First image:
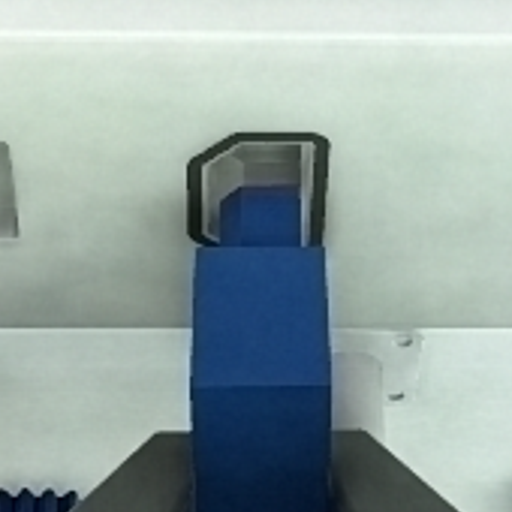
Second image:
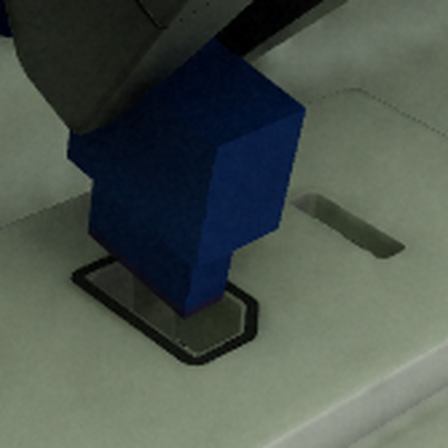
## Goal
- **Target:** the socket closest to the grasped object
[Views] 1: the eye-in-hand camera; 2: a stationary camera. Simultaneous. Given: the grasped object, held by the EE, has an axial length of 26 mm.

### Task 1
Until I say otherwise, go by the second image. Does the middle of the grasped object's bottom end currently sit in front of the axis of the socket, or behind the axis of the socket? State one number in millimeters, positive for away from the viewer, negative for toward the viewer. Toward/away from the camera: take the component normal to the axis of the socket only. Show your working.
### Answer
The second image: leading end at (161, 262), socket at (171, 297)
The first image: leading end at (260, 245), socket at (259, 202)
Let g be the gap along the axis, d the offset away from the second image's camera, and s the offset to the right in the second image
s ≈ -1.2 mm
In the second image it looks 4.0 mm out along the axis: 0.81 g + 0.59 d = 4.0
In the first image it looks 0.1 mm across the axis (right is positive): -0.66 d - 0.75 s = 0.1
Solving: g = 4.1 mm, d = 1.2 mm
So: +1.2
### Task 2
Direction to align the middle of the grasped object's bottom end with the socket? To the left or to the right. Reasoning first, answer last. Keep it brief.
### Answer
Leading end at (161, 262), socket at (171, 297)
Gap along the axis ≈ 4.0 mm
Pushed straight in, it lands at (161, 291)
Its miss has a component of 10.4 px to the left
Scale that way ≈ 8.82 px/mm
Offset = 10.4 / 8.82 = 1.2 mm
So: right
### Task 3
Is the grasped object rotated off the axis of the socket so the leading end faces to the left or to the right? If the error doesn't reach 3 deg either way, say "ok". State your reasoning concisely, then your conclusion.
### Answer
Leading end at (161, 262)
20 mm back along its center line: (183, 120)
If it were straight, that would be at (162, 104)
The difference has a component of 21.5 px to the right
At about 9.76 px/mm, that's 21.5 / 9.76 = 2.2 mm
Its rear end leans asin(2.2 / 20) = 6° that way, so its leading end points to the left
So: left
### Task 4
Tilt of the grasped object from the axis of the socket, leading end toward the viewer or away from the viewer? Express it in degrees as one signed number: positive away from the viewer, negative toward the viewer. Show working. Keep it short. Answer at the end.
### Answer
Leading end at (161, 262)
20 mm back along its center line: (183, 120)
If it were straight, that would be at (162, 104)
The difference has a component of 12.6 px toward the viewer
At about 4.75 px/mm, that's 12.6 / 4.75 = 2.7 mm
Its rear end leans asin(2.7 / 20) = 8° that way, so its leading end points away from the viewer
So: +8
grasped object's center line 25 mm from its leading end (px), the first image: (261, 455)
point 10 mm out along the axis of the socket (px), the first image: (259, 288)
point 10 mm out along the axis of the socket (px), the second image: (172, 224)
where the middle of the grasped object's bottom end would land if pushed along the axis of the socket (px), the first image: (260, 212)
